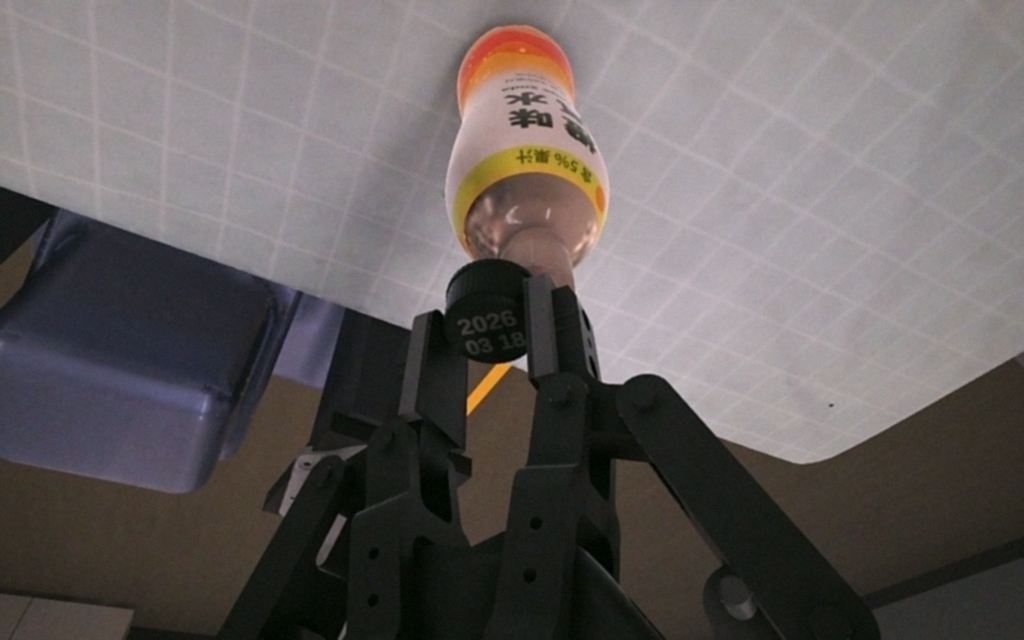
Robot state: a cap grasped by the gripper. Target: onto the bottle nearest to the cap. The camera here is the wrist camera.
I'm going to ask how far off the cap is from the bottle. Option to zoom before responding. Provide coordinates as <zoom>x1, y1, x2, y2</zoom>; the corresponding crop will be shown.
<zoom>340, 190, 590, 440</zoom>
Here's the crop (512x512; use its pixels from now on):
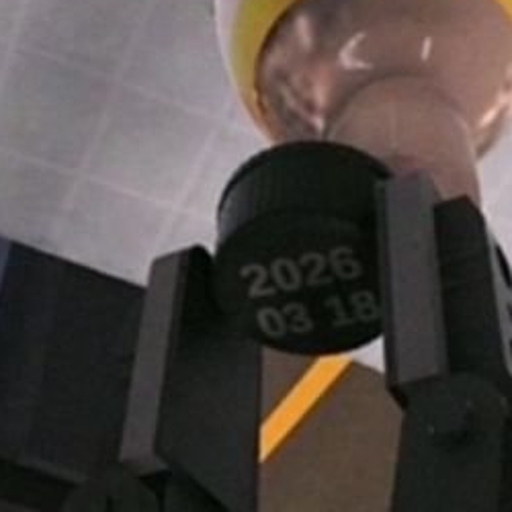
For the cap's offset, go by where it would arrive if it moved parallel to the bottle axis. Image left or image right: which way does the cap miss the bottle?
Image left
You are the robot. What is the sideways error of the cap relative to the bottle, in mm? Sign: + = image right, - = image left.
-14.0 mm
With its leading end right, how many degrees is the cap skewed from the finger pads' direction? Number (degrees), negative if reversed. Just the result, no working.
-0.2
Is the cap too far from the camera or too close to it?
Too close to the camera, by 5.0 mm.
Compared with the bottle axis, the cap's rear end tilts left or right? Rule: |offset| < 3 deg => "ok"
Left
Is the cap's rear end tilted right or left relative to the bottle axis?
Left
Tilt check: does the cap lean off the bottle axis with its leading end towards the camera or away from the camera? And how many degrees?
3.5 deg away
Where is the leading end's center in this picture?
[316, 220]
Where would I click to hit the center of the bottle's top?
[405, 214]
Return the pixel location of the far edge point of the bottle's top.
[406, 269]
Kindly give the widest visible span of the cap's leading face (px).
197
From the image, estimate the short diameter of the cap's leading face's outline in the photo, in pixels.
154
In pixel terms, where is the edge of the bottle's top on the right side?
[482, 209]
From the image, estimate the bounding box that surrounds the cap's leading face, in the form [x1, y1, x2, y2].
[218, 138, 415, 292]
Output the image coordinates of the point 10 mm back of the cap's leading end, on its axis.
[312, 262]
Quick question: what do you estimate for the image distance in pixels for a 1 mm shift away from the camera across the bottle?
4.6
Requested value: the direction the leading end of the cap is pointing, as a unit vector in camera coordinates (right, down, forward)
[0.04, -0.65, 0.75]
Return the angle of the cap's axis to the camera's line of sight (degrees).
38.8
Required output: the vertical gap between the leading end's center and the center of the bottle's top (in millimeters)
5.7
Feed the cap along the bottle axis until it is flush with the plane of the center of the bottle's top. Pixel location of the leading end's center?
[316, 196]
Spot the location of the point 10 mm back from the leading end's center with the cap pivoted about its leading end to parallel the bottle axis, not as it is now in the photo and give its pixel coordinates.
[317, 265]
